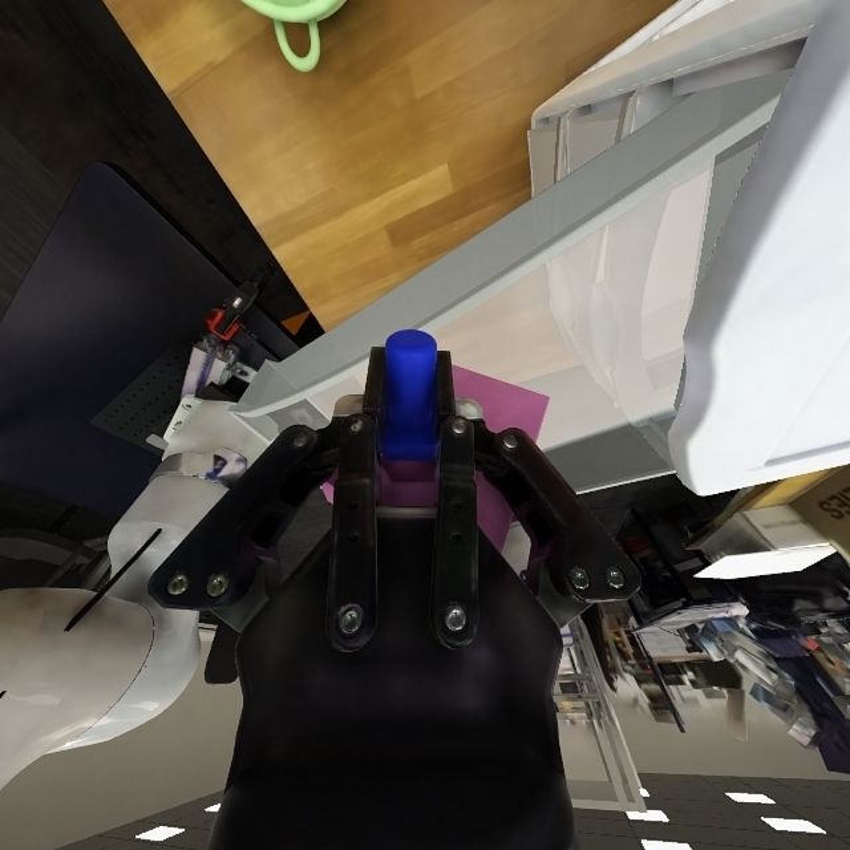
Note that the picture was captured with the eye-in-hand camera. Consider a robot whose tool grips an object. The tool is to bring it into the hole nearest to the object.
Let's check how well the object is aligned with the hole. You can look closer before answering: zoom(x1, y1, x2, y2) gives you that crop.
zoom(310, 310, 550, 550)
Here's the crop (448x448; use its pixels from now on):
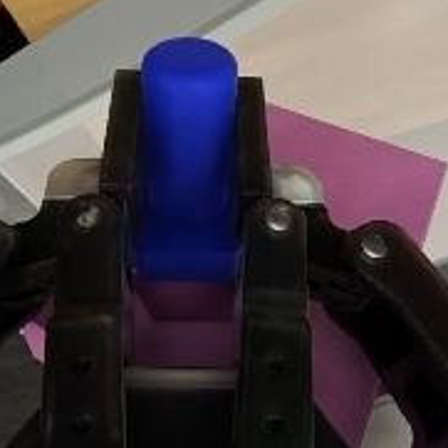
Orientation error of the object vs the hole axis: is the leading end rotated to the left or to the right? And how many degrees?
0°
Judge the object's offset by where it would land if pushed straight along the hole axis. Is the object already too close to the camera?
No
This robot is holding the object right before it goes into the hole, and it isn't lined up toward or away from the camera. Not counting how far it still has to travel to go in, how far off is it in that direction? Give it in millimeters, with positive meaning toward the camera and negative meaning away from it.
-11 mm
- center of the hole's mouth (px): (200, 257)
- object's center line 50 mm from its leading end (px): (190, 81)
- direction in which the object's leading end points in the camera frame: [-0.05, 0.71, 0.71]
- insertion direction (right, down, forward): [-0.05, 0.70, 0.71]
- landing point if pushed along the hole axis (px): (187, 230)
